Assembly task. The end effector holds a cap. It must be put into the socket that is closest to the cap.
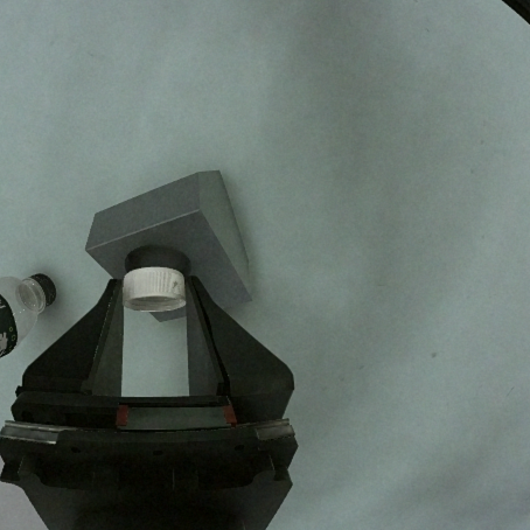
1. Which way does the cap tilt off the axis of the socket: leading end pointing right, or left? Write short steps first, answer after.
Leading end at (153, 276)
10 mm back along its center line: (154, 296)
If it were straight, that would be at (152, 293)
The difference has a component of 2.3 px right
At about 2.11 px/mm, that's 2.3 / 2.11 = 1.1 mm
Its tail end leans asin(1.1 / 10) = 6° that way, so its leading end points left
Answer: Left

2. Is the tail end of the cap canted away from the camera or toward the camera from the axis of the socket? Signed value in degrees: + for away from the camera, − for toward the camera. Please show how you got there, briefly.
If it were straight, the cap would be seen about 53° from end-on
It's seen about 71° from end-on
Its tail end leans 71 - 53 = 18° away from the camera, so its leading end points toward the camera
Answer: 18

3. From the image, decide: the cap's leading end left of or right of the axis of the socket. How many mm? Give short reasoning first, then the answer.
Leading end at (153, 276), socket at (157, 267)
Gap along the axis ≈ 6.0 mm
Pushed straight in, it lands at (154, 267)
Its miss has a component of 3.2 px left
Scale that way ≈ 2.01 px/mm
Offset = 3.2 / 2.01 = 1.6 mm
Answer: Left, 1.6 mm

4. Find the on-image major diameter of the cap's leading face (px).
60 px

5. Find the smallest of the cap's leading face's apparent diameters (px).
20 px

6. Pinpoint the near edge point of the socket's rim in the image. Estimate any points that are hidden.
(160, 244)

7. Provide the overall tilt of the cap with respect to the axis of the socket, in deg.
19 deg
